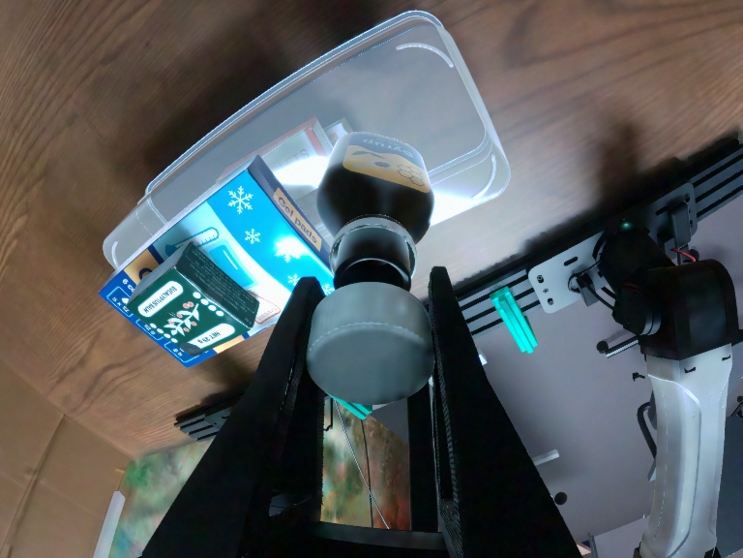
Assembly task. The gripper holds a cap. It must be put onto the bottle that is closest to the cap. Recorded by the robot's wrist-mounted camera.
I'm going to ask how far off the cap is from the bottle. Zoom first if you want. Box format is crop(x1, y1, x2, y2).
crop(220, 160, 470, 410)
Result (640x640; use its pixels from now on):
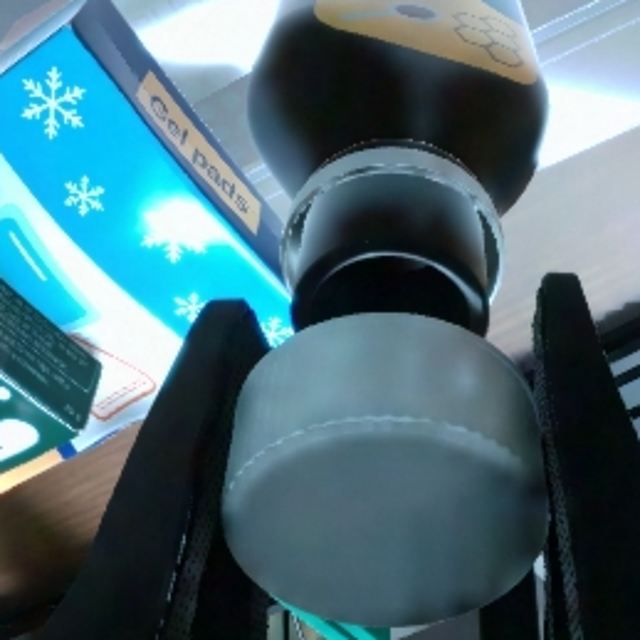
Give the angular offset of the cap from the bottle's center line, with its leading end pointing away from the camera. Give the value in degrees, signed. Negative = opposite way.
1
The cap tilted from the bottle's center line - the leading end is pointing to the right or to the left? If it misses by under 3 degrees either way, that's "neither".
neither
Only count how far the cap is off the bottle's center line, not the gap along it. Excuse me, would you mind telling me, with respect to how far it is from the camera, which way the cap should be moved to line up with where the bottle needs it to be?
Farther from the camera
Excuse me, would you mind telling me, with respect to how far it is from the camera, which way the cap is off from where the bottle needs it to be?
Too near the camera
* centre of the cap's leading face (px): x=386, y=433
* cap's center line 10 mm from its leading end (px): x=385, y=508
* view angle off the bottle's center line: 38 degrees
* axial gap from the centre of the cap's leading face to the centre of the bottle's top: 24 mm
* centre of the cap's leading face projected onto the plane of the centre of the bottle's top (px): x=392, y=288
